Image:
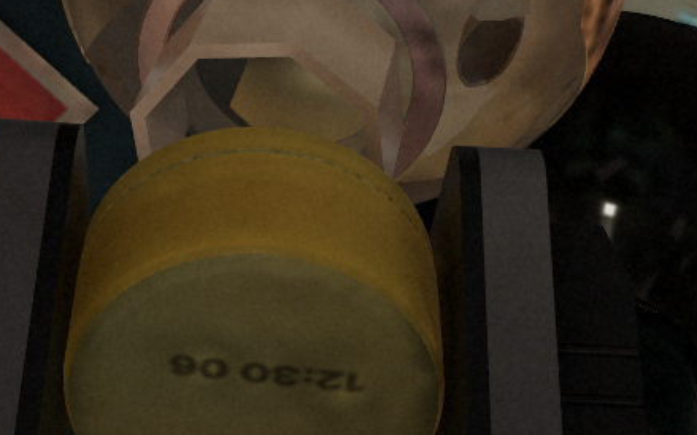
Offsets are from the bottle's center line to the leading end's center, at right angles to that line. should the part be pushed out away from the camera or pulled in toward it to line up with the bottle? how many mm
pulled in toward the camera, 1.1 mm
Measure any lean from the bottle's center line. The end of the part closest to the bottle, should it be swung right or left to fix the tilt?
It should be swung right.
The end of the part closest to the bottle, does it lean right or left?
It leans left.
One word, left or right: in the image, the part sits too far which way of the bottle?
right
